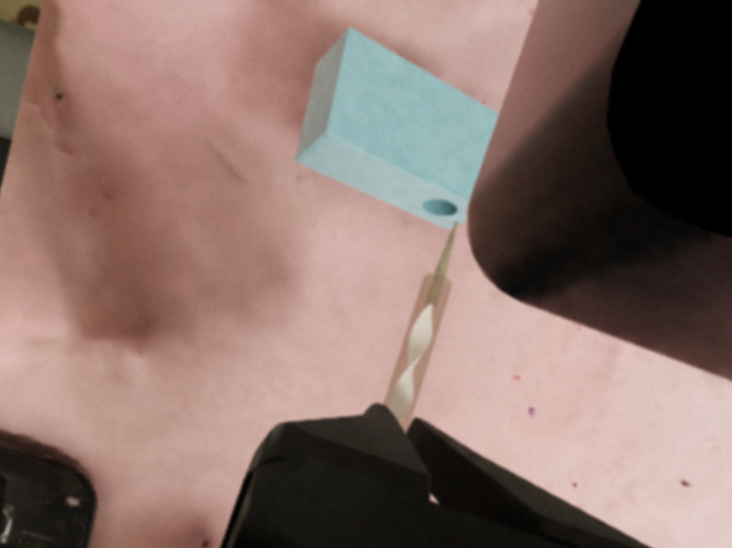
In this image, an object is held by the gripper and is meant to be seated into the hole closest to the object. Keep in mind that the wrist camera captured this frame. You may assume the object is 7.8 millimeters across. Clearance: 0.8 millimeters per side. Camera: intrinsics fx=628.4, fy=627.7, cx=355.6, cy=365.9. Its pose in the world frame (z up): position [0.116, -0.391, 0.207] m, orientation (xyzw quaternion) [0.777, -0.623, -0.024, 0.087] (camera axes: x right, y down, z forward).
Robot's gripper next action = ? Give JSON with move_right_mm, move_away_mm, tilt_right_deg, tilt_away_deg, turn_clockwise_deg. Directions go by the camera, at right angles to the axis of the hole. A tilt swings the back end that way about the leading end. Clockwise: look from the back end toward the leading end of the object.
{"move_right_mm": -5.0, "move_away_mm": 2.2, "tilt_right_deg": 7, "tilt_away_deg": 4, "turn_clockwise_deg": 0}

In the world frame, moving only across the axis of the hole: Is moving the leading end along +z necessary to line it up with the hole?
no

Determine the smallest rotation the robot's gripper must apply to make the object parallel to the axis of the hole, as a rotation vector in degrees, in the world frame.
[2, -2, 7]

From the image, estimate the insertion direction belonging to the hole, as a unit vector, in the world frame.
[0.94, 0.00, -0.33]

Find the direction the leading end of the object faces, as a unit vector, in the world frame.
[0.92, -0.13, -0.36]
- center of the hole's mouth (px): [439, 207]
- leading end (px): [456, 221]
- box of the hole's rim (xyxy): [422, 199, 457, 215]
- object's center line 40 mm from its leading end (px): [412, 363]
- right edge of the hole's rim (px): [457, 210]
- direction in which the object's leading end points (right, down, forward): [0.31, -0.92, 0.23]
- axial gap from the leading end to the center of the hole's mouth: 4.2 mm
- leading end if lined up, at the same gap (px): [437, 222]
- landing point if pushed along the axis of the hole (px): [459, 206]
